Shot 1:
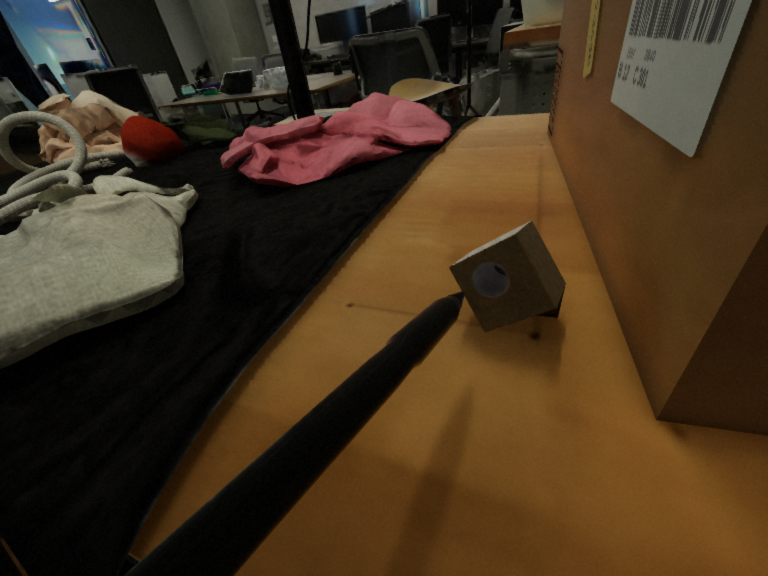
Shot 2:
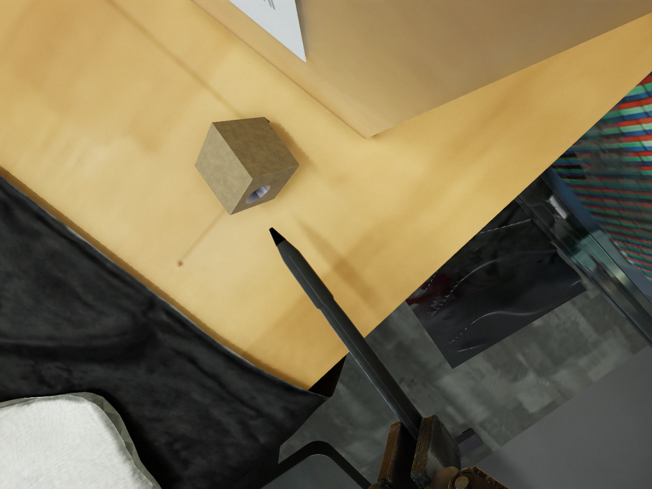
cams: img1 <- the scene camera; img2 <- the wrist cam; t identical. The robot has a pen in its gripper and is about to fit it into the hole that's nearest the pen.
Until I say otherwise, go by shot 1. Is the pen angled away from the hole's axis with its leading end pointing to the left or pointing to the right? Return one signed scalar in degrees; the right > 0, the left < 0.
-1
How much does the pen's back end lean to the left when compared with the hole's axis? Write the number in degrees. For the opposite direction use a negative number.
-1
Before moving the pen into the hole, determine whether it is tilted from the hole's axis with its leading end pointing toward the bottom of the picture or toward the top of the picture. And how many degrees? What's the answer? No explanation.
1° up
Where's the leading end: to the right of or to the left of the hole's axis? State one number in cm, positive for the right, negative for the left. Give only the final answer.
-0.56
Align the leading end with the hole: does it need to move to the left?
no
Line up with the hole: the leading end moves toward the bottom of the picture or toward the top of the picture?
up
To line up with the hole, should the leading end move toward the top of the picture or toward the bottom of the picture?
up
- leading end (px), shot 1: x=461, y=294
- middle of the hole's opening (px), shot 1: x=490, y=280
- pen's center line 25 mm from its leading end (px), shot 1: x=435, y=320
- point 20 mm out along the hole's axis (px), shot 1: x=474, y=296
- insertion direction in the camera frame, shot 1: [0.53, -0.31, 0.79]
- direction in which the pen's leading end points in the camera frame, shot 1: [0.52, -0.32, 0.79]
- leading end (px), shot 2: x=270, y=228
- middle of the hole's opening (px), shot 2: x=258, y=194
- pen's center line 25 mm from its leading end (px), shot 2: x=298, y=266
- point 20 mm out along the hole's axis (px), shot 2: x=279, y=224
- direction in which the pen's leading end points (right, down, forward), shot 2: [-0.60, -0.80, 0.07]
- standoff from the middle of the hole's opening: 1.82 cm
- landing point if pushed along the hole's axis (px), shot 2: x=251, y=201
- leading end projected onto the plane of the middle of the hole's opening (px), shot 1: x=476, y=280
